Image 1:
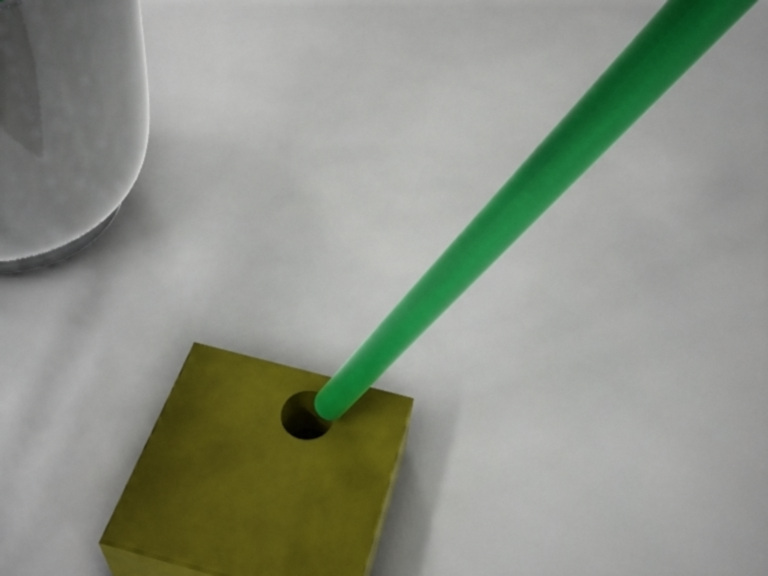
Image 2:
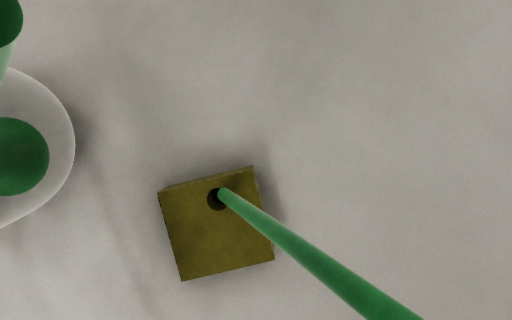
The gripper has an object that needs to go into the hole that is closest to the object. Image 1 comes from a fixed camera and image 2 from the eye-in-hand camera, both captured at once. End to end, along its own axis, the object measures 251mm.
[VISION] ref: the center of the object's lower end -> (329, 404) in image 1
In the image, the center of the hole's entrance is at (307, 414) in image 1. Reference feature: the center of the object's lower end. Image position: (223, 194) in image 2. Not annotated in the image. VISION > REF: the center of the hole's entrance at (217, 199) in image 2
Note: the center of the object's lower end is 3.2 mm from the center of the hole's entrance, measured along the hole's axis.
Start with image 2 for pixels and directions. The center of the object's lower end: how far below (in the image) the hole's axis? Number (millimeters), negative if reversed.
-3.5

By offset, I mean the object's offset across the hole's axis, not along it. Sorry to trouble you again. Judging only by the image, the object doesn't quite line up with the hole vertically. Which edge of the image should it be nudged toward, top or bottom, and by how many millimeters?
Bottom, 3.5 mm

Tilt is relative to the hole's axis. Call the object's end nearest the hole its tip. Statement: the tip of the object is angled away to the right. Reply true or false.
false

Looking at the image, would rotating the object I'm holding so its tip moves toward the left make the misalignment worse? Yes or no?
Yes

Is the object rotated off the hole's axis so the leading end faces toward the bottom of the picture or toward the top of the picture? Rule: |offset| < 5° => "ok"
ok

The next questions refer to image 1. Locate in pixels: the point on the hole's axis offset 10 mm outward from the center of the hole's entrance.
(307, 392)

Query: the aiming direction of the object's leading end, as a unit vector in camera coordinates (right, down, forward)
[-0.36, 0.43, 0.83]

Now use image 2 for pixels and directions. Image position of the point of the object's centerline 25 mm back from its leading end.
(236, 203)

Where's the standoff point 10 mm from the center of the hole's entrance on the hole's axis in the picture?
(215, 203)

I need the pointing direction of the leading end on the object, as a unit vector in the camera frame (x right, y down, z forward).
[-0.33, -0.11, 0.94]

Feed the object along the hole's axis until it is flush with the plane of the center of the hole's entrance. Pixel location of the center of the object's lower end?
(224, 193)

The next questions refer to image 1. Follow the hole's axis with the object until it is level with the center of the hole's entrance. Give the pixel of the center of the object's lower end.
(329, 411)
